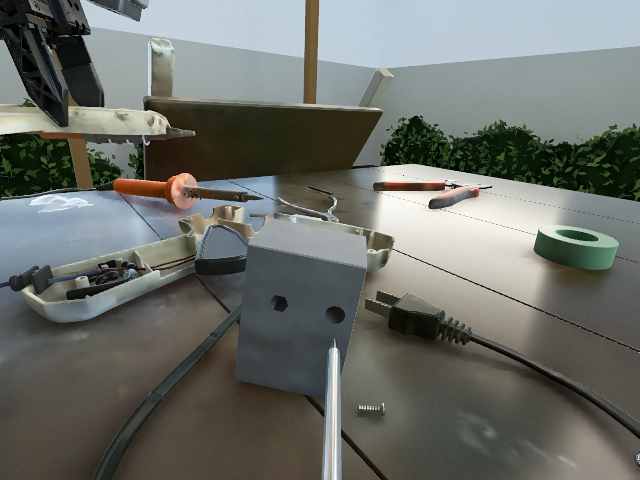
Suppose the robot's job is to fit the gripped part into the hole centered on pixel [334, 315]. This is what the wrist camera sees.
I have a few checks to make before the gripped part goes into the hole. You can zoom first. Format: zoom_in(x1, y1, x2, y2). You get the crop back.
zoom_in(270, 260, 410, 400)
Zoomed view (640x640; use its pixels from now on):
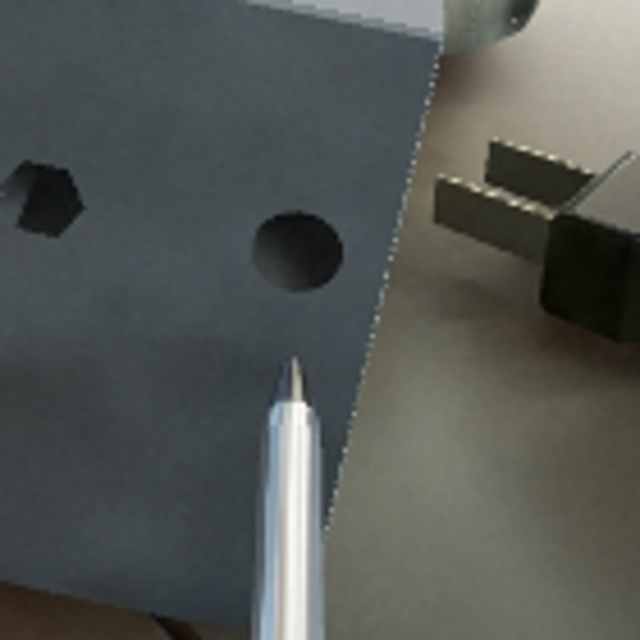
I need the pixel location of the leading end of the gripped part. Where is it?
[291, 362]
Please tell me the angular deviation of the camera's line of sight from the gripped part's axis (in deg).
37 degrees
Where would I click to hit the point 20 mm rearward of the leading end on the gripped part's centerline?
[290, 555]
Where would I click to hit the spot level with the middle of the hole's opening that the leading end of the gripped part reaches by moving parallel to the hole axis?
[294, 342]
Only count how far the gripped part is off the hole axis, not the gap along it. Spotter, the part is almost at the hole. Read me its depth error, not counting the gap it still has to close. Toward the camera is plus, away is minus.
-8.0 mm
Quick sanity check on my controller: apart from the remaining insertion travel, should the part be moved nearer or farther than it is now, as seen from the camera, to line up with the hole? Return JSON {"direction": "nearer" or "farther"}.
{"direction": "nearer"}
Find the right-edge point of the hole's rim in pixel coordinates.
[343, 258]
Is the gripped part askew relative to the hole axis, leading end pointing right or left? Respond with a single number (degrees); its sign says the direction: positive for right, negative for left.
-4
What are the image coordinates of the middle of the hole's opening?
[297, 252]
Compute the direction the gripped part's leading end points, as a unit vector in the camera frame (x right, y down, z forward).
[0.04, -0.36, 0.93]
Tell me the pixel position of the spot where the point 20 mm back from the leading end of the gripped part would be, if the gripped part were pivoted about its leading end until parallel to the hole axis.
[269, 549]
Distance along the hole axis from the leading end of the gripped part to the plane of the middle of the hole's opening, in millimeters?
2.5 mm
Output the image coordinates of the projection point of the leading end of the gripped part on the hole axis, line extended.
[294, 270]
